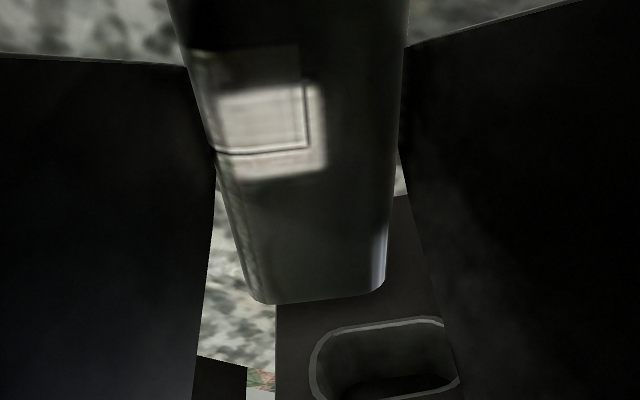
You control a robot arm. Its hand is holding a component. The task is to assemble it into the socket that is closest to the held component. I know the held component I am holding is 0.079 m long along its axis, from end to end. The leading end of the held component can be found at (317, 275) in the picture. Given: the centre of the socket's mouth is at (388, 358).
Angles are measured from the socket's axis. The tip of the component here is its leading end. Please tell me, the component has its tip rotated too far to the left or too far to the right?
Too far to the left.
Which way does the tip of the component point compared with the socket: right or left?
Left
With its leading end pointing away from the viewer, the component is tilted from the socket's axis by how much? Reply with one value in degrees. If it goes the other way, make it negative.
+2
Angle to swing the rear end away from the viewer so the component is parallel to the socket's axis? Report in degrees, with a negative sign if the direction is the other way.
+2
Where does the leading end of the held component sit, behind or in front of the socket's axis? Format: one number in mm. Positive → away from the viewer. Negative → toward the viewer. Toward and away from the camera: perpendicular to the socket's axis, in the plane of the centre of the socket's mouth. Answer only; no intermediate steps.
+12.8
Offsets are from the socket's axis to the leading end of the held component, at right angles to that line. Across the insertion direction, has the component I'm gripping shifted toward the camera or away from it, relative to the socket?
It has shifted away from the camera.
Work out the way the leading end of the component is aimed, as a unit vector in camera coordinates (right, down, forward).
[0.06, 0.72, 0.70]
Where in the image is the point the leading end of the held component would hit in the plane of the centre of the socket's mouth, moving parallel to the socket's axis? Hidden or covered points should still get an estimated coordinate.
(328, 308)
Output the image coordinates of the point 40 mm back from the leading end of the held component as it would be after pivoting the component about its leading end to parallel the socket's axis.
(249, 70)
